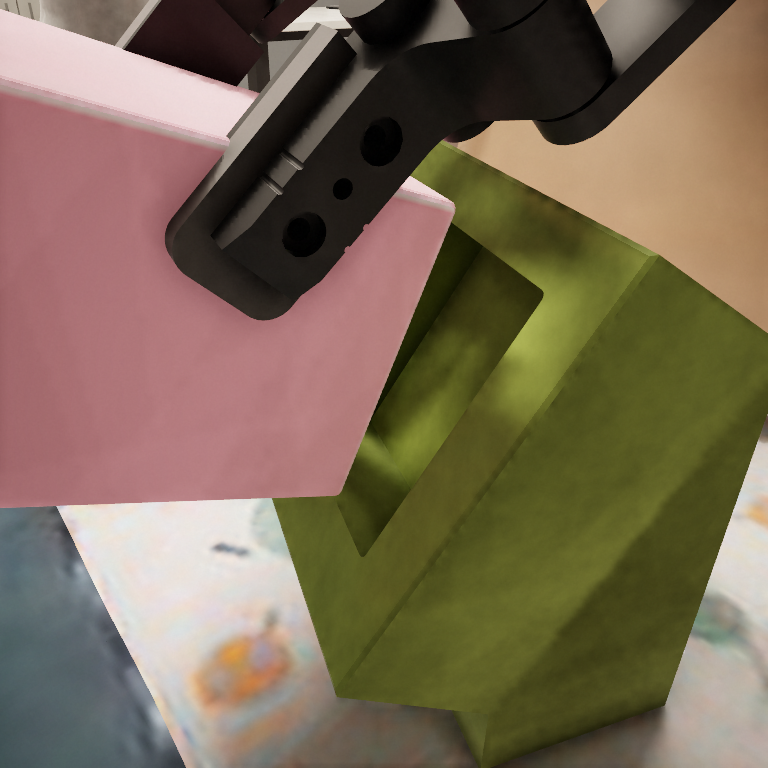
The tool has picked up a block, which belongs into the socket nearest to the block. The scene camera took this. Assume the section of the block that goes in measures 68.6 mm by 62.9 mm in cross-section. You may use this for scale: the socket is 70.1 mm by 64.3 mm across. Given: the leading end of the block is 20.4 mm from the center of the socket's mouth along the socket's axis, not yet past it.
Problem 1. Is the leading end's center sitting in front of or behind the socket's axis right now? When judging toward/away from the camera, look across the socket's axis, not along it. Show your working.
Leading end at [317, 287], socket at [386, 352]
Gap along the axis ≈ 20.4 mm
Pushed straight in, it lands at [390, 321]
Its miss has a component of 9.4 px away from the viewer
Scale that way ≈ 2.17 px/mm
Offset = 9.4 / 2.17 = 4.3 mm
So: Behind

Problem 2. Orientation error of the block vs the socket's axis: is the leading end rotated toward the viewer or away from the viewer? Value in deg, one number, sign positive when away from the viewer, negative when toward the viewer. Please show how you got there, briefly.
If it were straight, the block would be seen about 67° from end-on
It's seen about 59° from end-on
Its rear end leans 67 - 59 = 8° toward the viewer, so its leading end points away from the viewer
So: 8

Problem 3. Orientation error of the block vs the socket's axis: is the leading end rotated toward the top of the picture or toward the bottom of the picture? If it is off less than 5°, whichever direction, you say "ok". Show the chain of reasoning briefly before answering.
Leading end at [317, 287]
50 mm back along its center line: [76, 251]
If it were straight, that would be at [88, 178]
The difference has a component of 70.7 px toward the bottom of the picture
At about 5.55 px/mm, that's 70.7 / 5.55 = 12.7 mm
Its rear end leans asin(12.7 / 50) = 15° that way, so its leading end points toward the top of the picture
So: Up

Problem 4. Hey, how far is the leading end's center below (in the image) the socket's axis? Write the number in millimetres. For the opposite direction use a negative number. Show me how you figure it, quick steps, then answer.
Leading end at [317, 287], socket at [386, 352]
Gap along the axis ≈ 20.4 mm
Pushed straight in, it lands at [390, 321]
Its miss has a component of 29.4 px toward the top of the picture
Scale that way ≈ 4.3 px/mm
Offset = 29.4 / 4.3 = 6.8 mm
So: -6.8

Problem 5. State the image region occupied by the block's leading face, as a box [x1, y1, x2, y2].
[228, 104, 461, 498]

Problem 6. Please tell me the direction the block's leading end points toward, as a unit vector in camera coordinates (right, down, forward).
[0.80, 0.05, 0.60]

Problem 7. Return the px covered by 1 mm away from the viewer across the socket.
2.2

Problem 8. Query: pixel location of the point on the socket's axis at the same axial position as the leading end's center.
[312, 319]

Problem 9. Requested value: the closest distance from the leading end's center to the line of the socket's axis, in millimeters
8.1 mm
